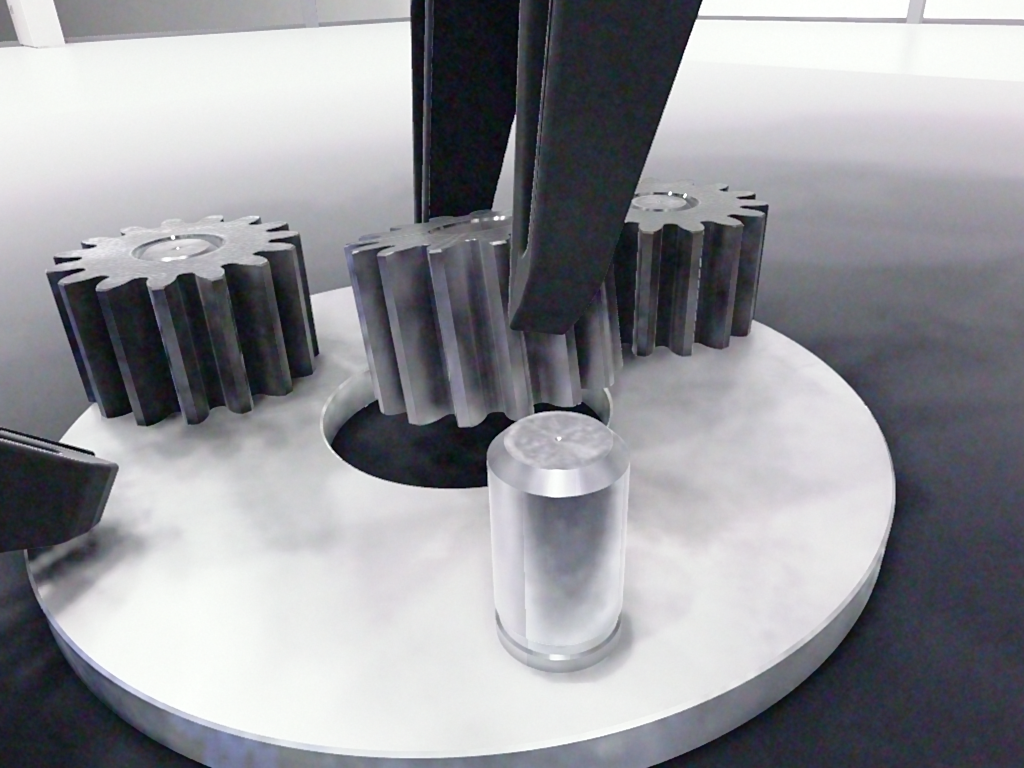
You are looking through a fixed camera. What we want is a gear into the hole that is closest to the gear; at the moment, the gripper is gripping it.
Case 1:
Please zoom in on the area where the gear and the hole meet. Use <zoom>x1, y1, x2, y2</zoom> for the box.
<zoom>310, 40, 890, 620</zoom>
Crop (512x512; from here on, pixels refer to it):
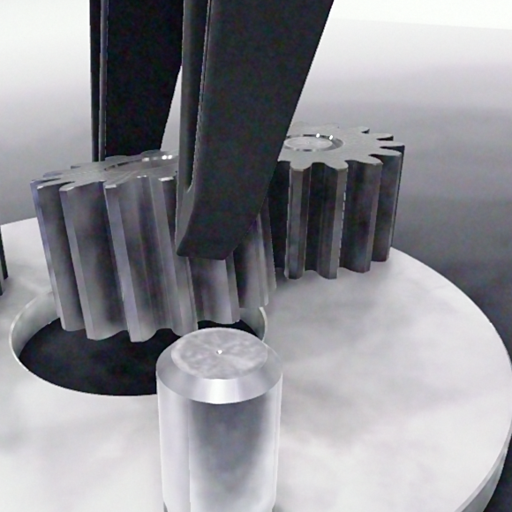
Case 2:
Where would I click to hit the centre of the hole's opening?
[138, 320]
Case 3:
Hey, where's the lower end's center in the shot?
[166, 298]
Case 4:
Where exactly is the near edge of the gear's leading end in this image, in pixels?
[169, 339]
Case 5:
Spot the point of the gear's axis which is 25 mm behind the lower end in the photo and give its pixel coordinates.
[147, 169]
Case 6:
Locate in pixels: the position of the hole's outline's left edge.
[11, 327]
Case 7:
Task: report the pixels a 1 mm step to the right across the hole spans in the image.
5.0
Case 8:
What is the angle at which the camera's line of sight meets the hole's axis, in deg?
61°
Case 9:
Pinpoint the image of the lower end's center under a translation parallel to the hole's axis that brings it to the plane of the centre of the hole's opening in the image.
[167, 322]
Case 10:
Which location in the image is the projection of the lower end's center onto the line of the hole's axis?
[137, 297]
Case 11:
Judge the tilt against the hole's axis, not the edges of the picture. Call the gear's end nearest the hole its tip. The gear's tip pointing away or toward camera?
toward
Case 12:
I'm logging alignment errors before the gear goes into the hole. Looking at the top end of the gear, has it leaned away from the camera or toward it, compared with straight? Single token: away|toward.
away
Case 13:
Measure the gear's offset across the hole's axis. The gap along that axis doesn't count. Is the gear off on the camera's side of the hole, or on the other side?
the camera's side
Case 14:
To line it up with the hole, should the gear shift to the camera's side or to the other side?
the other side
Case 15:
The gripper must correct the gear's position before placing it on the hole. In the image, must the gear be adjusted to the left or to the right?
To the left
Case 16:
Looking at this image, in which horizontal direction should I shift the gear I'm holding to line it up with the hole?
To the left.
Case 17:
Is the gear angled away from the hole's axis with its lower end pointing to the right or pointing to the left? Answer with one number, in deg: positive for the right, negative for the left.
6
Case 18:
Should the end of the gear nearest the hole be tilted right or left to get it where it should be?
left
